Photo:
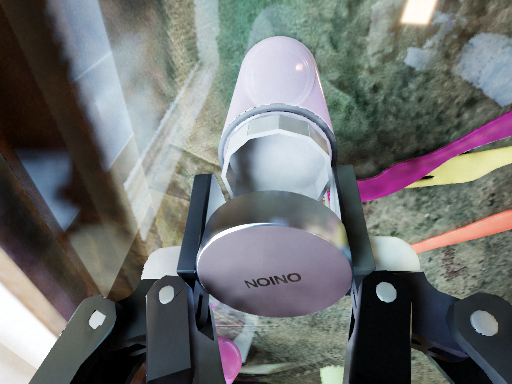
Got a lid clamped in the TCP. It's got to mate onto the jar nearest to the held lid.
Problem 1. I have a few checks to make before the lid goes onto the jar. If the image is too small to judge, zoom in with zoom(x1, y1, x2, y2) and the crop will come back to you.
zoom(160, 40, 400, 280)
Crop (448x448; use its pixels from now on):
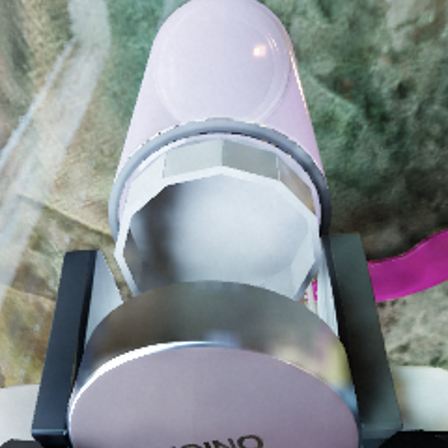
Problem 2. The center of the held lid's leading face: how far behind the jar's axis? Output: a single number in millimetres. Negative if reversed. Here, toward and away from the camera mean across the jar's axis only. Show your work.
Leading end at (213, 381), jar at (217, 257)
Gap along the axis ≈ 20.7 mm
Pushed straight on, it lands at (215, 295)
Its miss has a component of 37.3 px away from the viewer
Scale that way ≈ 3.99 px/mm
Offset = 37.3 / 3.99 = 9.3 mm
=> 9.3
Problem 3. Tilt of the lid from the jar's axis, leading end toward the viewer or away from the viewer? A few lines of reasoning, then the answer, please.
Leading end at (213, 381)
10 mm back along its center line: (211, 432)
If it were straight, that would be at (212, 434)
The difference has a component of 1.8 px toward the viewer
At about 3.67 px/mm, that's 1.8 / 3.67 = 0.5 mm
Its back end leans asin(0.5 / 10) = 3° that way, so its leading end points away from the viewer
=> away
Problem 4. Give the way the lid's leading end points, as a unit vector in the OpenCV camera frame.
[0.08, -0.64, 0.77]
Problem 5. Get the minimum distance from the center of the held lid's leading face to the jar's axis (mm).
9.4 mm
